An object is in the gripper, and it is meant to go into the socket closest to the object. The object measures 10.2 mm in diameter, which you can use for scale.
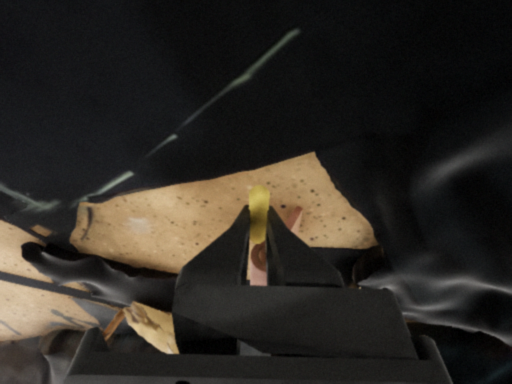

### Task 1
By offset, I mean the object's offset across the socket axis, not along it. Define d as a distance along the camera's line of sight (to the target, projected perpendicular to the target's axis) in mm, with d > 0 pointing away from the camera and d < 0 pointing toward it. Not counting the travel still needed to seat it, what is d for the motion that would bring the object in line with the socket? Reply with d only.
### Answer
-4.5

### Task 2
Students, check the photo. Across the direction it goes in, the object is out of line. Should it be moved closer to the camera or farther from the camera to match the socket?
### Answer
Closer

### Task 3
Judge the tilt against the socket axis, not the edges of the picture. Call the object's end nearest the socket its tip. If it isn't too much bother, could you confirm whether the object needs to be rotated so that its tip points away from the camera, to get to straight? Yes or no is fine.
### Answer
Yes

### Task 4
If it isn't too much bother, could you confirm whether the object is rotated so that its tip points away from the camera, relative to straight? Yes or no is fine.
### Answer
No

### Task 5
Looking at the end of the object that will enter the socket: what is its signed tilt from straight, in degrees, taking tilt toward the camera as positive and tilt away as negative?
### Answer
6°

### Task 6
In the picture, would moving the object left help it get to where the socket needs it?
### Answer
No
